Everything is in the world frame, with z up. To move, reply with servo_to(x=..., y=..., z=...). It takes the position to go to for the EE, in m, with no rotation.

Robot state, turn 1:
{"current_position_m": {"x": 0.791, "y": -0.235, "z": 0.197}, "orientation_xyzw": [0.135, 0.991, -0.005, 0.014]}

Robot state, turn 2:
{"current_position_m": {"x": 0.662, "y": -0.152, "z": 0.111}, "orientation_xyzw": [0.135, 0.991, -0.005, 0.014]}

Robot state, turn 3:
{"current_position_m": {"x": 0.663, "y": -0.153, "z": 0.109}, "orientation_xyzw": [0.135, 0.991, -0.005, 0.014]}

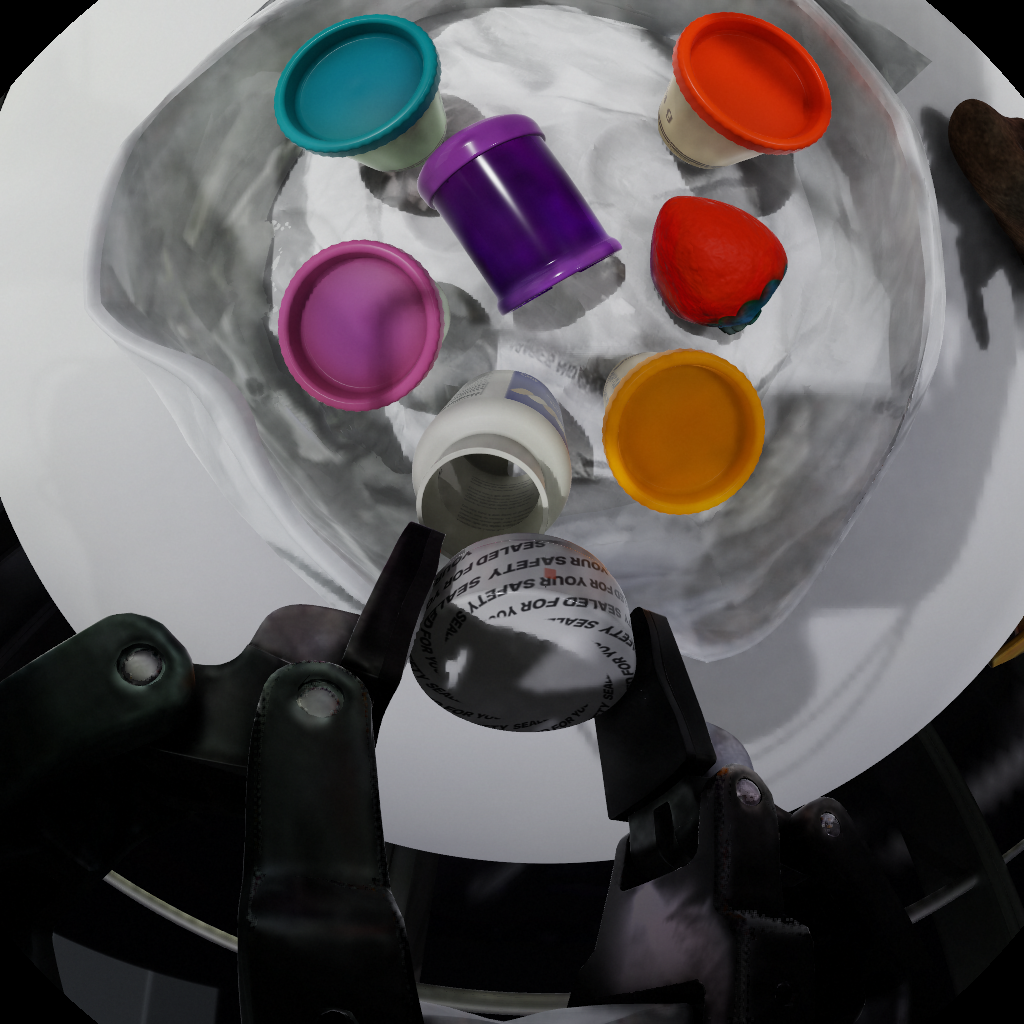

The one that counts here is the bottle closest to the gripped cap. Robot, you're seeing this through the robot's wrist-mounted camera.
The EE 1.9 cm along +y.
servo_to(x=0.663, y=-0.134, z=0.109)

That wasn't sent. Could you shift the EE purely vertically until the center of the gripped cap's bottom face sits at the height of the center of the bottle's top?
servo_to(x=0.663, y=-0.153, z=0.083)

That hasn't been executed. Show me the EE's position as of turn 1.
{"x": 0.791, "y": -0.235, "z": 0.197}
